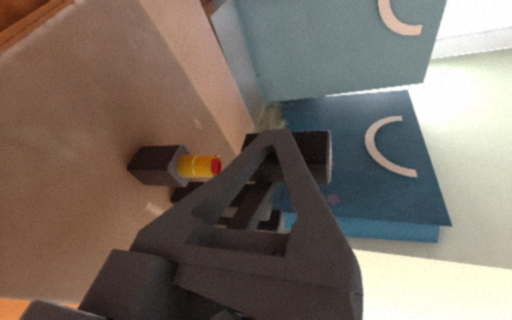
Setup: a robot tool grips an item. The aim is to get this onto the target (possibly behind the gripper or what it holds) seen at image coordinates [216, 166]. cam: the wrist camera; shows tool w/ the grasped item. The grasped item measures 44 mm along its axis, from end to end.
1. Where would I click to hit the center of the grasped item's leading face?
[248, 157]
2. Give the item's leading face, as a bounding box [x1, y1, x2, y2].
[237, 131, 257, 183]
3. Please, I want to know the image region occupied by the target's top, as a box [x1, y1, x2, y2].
[210, 155, 221, 177]
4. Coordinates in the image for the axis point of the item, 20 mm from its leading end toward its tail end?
[283, 157]
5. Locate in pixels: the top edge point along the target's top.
[216, 155]
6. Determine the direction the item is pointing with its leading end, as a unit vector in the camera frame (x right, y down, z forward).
[-0.93, -0.01, 0.36]
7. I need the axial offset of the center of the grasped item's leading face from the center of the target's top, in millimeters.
21.2 mm
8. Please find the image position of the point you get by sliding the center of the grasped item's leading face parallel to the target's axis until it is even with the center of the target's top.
[215, 157]
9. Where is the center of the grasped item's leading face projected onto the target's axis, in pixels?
[248, 166]
